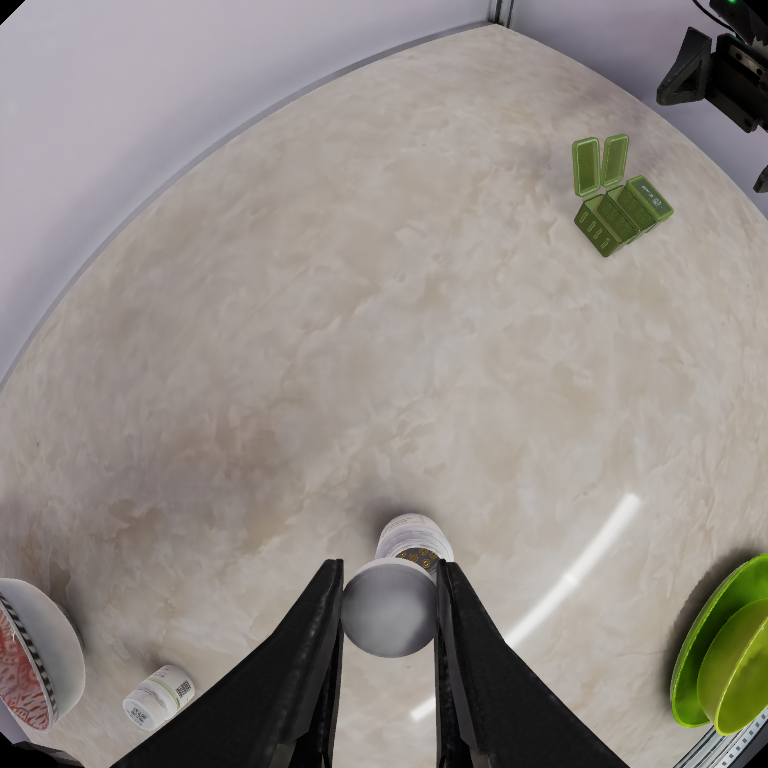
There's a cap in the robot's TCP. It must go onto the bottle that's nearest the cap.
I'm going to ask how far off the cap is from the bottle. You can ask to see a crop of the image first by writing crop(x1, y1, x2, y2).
crop(290, 490, 470, 670)
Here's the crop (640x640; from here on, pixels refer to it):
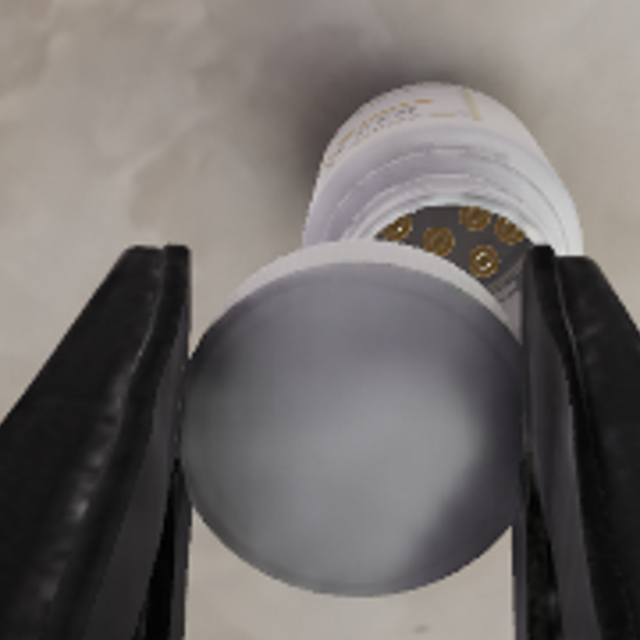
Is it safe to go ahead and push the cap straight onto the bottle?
Not yet. Tilt the cap's rear end 7 deg to the far side, pivoting on its leading end. Shift the cap 8.8 mm right. Then guide it straight on.
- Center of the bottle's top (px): (449, 300)
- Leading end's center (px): (360, 397)
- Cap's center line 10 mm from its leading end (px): (359, 428)
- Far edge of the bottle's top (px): (454, 402)
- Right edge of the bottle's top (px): (563, 290)
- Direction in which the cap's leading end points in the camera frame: [0.03, 0.34, 0.94]
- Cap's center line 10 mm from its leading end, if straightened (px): (358, 442)
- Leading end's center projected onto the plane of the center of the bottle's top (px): (366, 299)
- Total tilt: 7 deg
